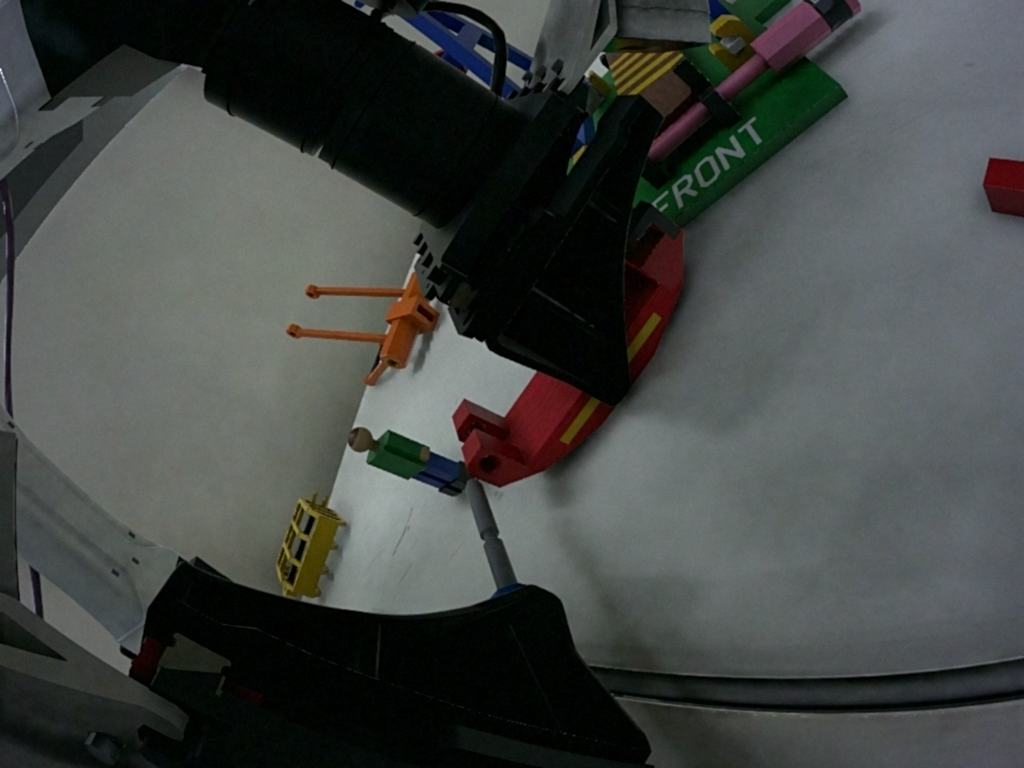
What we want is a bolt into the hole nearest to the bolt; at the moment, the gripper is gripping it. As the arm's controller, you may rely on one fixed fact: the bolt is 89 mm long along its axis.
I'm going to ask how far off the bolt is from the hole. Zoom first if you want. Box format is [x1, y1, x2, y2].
[370, 390, 520, 540]
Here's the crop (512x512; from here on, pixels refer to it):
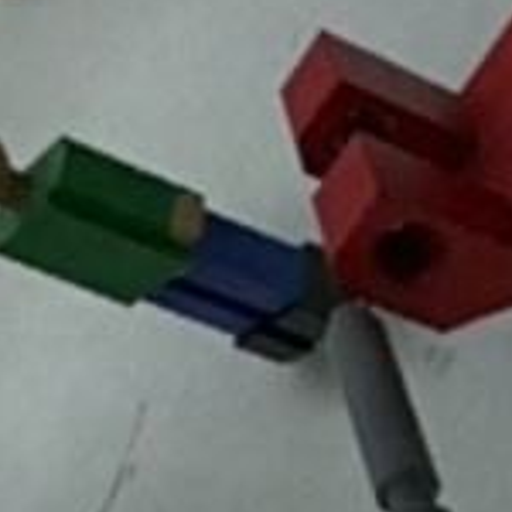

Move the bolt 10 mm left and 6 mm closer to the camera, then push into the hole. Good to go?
Not yet. That move goes the wrong way. Move the bolt 10 mm right and 6 mm closer to the camera. Then push it straight in.

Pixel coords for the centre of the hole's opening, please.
(364, 139)

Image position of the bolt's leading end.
(349, 316)

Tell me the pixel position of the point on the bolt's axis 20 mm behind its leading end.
(382, 414)

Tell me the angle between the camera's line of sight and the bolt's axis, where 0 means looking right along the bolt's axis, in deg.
39

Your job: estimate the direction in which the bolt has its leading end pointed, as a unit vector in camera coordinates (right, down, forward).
[-0.26, -0.45, 0.86]

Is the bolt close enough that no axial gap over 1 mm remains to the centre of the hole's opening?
no

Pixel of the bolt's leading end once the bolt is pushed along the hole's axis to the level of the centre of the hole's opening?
(309, 193)

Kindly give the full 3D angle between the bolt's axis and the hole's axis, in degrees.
0
